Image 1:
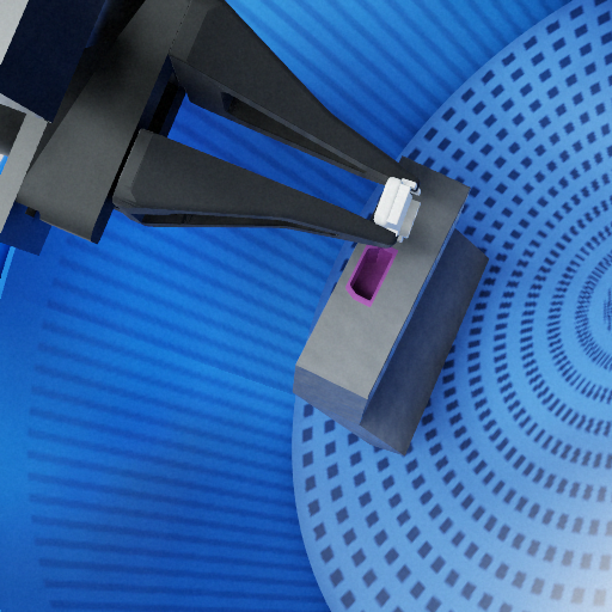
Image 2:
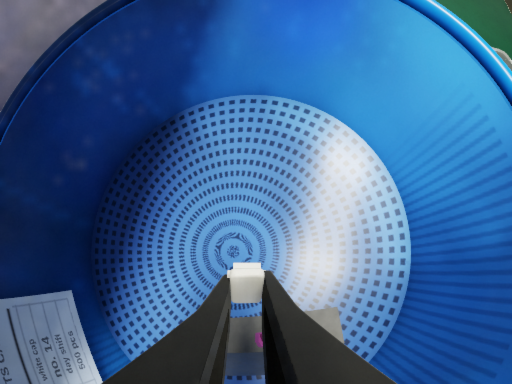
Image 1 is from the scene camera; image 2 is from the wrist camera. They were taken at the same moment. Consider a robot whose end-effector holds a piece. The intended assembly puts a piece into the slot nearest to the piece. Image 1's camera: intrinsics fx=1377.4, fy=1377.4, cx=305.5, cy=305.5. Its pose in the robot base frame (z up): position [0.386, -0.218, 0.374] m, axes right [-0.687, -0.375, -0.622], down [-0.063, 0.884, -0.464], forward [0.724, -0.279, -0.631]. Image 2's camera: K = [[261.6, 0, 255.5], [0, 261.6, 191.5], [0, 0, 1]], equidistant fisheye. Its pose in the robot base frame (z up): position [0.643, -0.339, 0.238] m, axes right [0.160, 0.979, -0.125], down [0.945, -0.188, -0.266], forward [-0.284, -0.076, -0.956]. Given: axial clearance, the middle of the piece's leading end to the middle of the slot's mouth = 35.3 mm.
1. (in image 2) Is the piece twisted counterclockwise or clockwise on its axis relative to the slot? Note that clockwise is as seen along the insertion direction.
Counterclockwise
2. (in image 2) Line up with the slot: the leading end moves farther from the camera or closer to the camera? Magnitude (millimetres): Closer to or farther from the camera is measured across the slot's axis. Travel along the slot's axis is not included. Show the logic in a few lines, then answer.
Image 2: leading end at (245, 297), slot at (274, 338)
Image 1: leading end at (403, 217), slot at (370, 272)
Let g be the gap along the axis, d the offset away from image 2's camera, and s the offset to the right in image 2
s ≈ -5.9 mm
In image 2 it looks 22.2 mm out along the axis: 0.48 g + 0.87 d + 0.04 s = 22.2
In image 1 it looks 5.4 mm across the axis (right is positive): 0.99 d + 0.12 s = 5.4
Solving: g = 35.6 mm, d = 6.2 mm
Answer: Closer, 6.2 mm
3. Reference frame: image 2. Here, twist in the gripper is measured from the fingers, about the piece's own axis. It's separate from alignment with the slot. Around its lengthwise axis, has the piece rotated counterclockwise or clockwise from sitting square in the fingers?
Counterclockwise
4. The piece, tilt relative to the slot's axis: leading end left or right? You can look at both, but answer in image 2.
Left
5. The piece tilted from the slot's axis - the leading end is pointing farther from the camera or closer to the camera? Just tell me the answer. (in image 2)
Farther
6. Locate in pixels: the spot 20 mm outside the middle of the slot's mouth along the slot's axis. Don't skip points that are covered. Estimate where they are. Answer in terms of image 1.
(375, 251)
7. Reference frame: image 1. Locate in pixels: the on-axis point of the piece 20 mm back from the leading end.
(393, 204)
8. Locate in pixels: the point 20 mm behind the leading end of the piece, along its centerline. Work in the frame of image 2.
(246, 274)
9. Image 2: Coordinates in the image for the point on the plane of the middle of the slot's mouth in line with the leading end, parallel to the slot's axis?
(260, 333)
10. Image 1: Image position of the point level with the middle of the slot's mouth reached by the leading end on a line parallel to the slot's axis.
(392, 257)
